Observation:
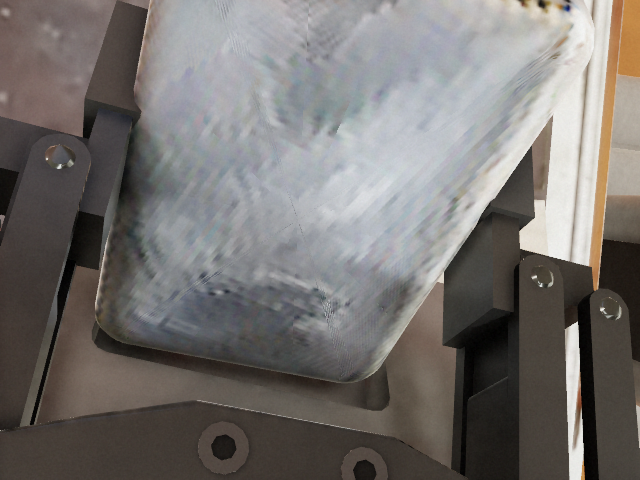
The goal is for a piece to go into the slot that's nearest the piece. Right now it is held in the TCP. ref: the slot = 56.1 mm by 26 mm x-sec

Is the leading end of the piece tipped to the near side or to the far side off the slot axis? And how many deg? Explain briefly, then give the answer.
If it were straight, the piece would be seen about 51° from end-on
It's seen about 38° from end-on
Its tail end leans 51 - 38 = 13° to the near side, so its leading end points to the far side
Answer: far side, 13°

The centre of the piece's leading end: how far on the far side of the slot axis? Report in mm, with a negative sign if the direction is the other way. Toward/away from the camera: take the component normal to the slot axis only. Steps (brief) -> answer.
Leading end at (241, 324), slot at (249, 334)
Gap along the axis ≈ 3.3 mm
Pushed straight in, it lands at (237, 337)
Its miss has a component of 6.9 px to the near side
Scale that way ≈ 3.42 px/mm
Offset = 6.9 / 3.42 = 2.0 mm
Answer: -2.0

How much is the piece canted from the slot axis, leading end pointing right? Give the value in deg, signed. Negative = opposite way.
0

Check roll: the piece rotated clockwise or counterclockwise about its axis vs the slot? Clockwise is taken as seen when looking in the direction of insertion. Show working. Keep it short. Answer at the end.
Across its leading end, its midline runs from (120, 302) to (355, 345)
Matched to the slot, that would run from (121, 299) to (355, 348)
So it's rolled about 2° counterclockwise
Answer: counterclockwise
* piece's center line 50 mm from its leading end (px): (313, 115)
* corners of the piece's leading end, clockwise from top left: (130, 263), (354, 307), (356, 390), (108, 347)
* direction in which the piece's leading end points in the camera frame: [-0.27, 0.67, 0.69]
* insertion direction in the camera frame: [-0.31, 0.80, 0.52]
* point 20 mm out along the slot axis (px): (279, 252)
